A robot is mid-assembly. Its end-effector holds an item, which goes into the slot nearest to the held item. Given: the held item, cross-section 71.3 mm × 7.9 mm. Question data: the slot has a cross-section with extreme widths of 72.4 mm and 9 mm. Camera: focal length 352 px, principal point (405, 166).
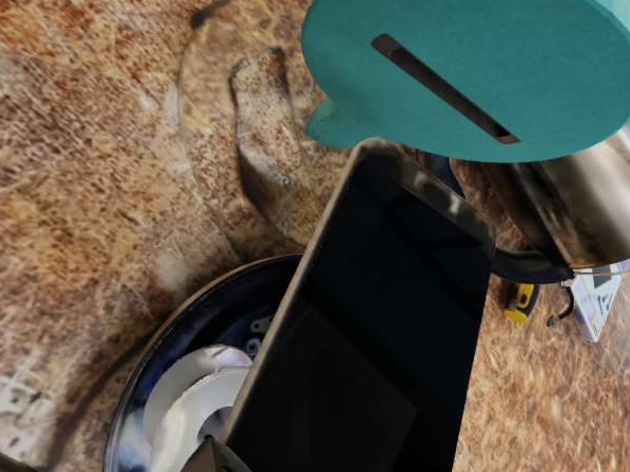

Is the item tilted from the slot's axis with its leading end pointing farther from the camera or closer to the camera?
Farther
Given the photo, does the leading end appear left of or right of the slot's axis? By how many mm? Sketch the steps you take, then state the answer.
Leading end at (437, 183), slot at (455, 99)
Gap along the axis ≈ 40.5 mm
Pushed straight in, it lands at (457, 92)
Its miss has a component of 0.8 px right
Scale that way ≈ 2.38 px/mm
Offset = 0.8 / 2.38 = 0.3 mm
Final answer: 0.3 mm right
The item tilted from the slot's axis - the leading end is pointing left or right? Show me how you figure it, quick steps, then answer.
Leading end at (437, 183)
50 mm back along its center line: (395, 320)
If it were straight, that would be at (405, 324)
The difference has a component of 10.9 px left
At about 3.13 px/mm, that's 10.9 / 3.13 = 3.5 mm
Its back end leans asin(3.5 / 50) = 4° that way, so its leading end points right
Final answer: Right
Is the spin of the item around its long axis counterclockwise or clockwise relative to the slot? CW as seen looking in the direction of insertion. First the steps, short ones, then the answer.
Across its leading end, its midline runs from (373, 135) to (488, 222)
Matched to the slot, that would run from (376, 133) to (485, 223)
So it's rolled about 3° counterclockwise
Final answer: Counterclockwise
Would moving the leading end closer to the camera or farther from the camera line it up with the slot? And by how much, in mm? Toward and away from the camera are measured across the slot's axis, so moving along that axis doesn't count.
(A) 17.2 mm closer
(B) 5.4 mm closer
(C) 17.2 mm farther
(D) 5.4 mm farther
D
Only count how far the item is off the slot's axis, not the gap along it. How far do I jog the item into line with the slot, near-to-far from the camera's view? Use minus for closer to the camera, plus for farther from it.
+5.4 mm
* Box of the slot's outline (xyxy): [389, 47, 508, 137]
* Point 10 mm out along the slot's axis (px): (451, 119)
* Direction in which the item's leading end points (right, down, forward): [0.31, -0.82, 0.48]
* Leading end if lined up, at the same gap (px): (435, 187)
